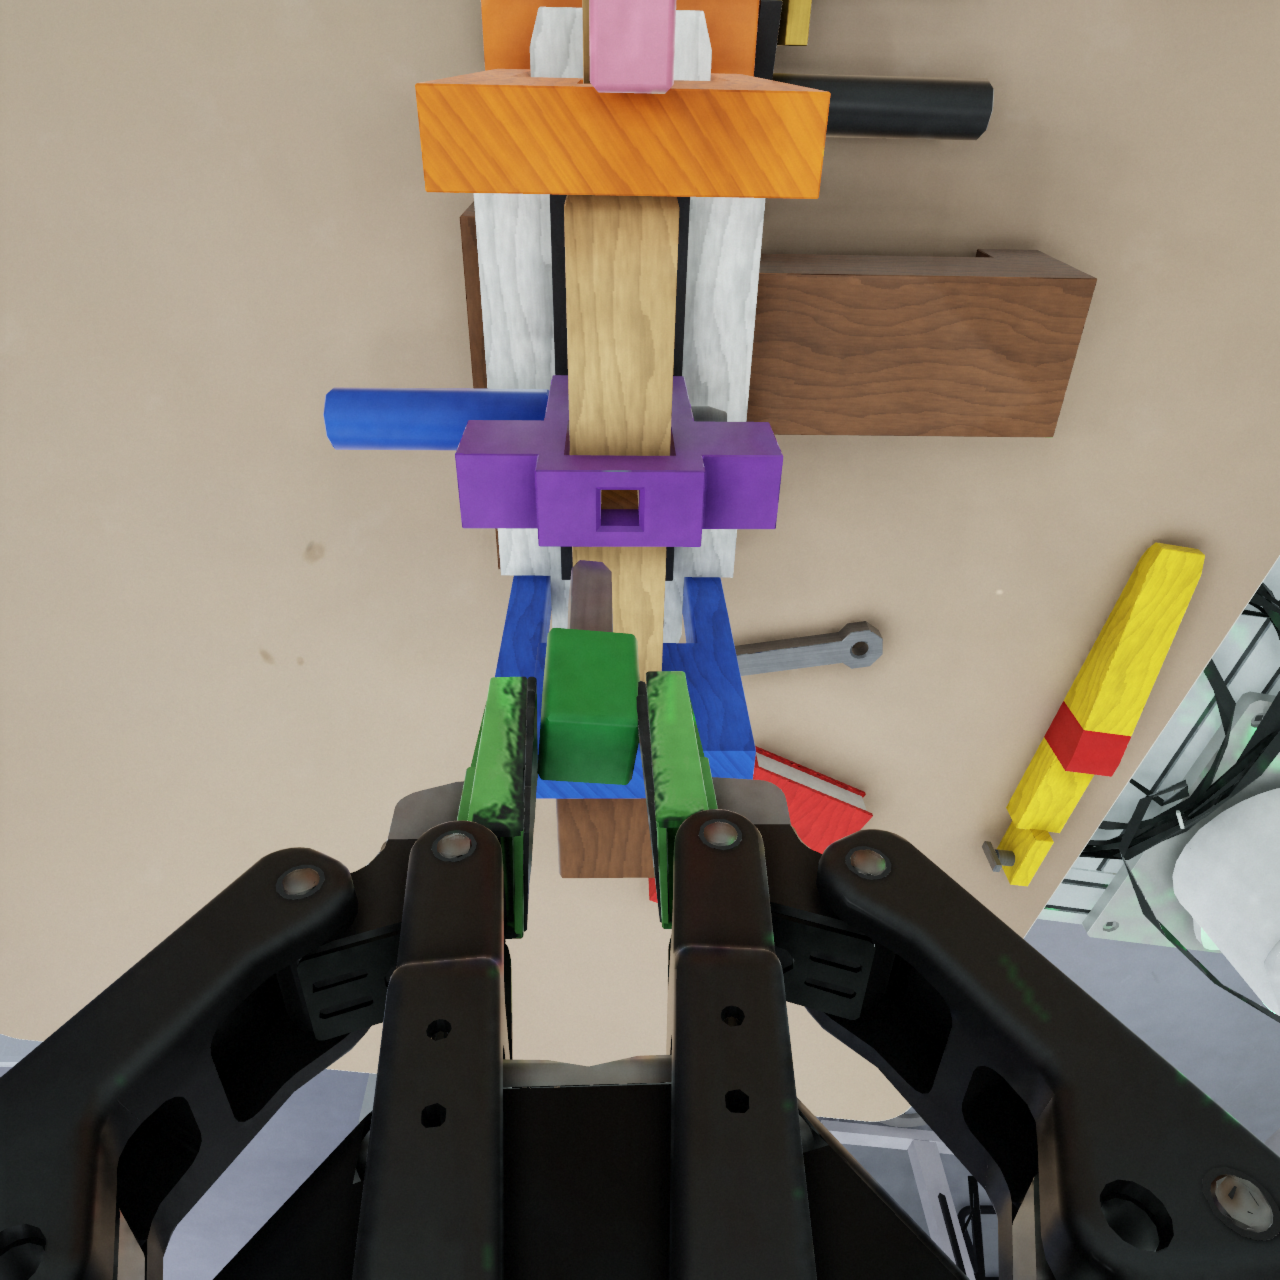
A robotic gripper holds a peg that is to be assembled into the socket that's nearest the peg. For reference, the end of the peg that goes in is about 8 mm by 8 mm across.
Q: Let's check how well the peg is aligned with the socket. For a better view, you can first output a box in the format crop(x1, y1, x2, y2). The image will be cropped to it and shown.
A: crop(470, 420, 720, 670)
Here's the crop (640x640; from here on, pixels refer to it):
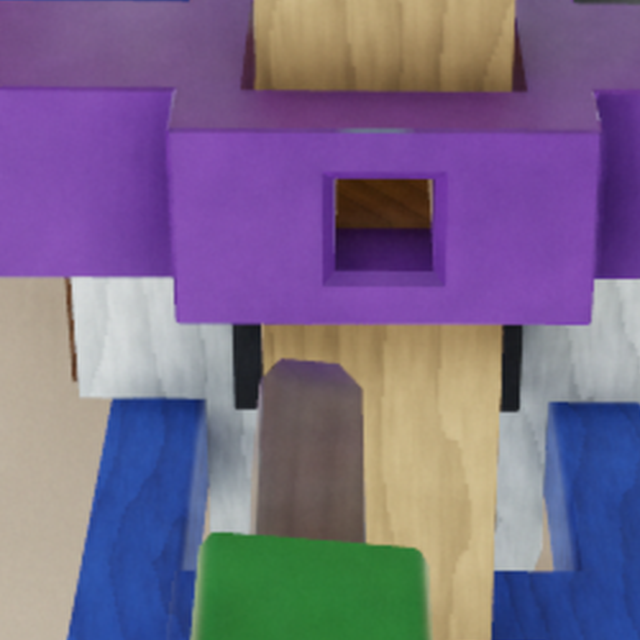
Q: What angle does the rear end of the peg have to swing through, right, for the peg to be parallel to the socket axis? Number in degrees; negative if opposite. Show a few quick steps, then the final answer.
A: Leading end at (307, 385)
30 mm back along its center line: (305, 631)
If it were straight, that would be at (298, 592)
The difference has a component of 7.1 px right
At about 14.23 px/mm, that's 7.1 / 14.23 = 0.5 mm
Its rear end leans asin(0.5 / 30) = 1° that way, so its leading end points left
=> -1
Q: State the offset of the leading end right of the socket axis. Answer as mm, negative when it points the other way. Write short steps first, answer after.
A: Leading end at (307, 385), socket at (384, 230)
Gap along the axis ≈ 14.3 mm
Pushed straight in, it lands at (310, 304)
Its miss has a component of 72.9 px left
Scale that way ≈ 11.77 px/mm
Offset = 72.9 / 11.77 = 6.2 mm
=> -6.2
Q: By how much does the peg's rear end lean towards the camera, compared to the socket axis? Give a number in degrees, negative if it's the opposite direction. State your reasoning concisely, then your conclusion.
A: Leading end at (307, 385)
30 mm back along its center line: (305, 631)
If it were straight, that would be at (298, 592)
The difference has a component of 40.7 px farther from the camera
At about 11.74 px/mm, that's 40.7 / 11.74 = 3.5 mm
Its rear end leans asin(3.5 / 30) = 7° that way, so its leading end points closer to the camera
=> -7
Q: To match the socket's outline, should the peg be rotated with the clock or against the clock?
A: against
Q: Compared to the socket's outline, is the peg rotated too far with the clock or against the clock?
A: with
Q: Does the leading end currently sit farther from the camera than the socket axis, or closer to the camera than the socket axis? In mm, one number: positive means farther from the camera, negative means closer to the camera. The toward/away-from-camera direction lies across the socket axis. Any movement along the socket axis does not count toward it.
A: +7.1
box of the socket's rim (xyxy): [328, 178, 440, 280]
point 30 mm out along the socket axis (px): (387, 404)
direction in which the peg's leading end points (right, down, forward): [-0.04, -0.64, 0.77]
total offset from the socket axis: 9.4 mm
